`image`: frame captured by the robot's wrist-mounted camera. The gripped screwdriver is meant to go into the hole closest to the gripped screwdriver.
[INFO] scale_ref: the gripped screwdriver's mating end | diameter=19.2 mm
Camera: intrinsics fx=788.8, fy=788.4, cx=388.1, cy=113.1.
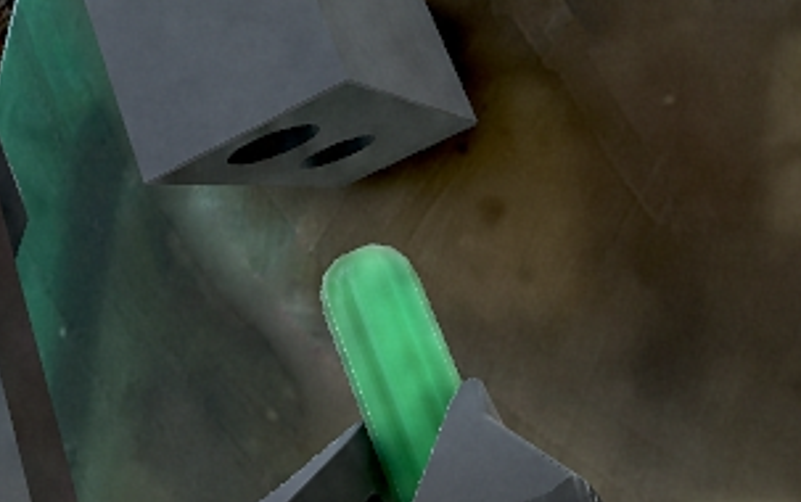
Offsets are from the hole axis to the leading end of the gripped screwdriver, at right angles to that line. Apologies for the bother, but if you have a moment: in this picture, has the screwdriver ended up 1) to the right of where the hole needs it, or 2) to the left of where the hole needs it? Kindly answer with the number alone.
1
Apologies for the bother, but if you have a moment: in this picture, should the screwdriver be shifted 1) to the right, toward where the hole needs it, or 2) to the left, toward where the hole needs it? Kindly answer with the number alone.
2
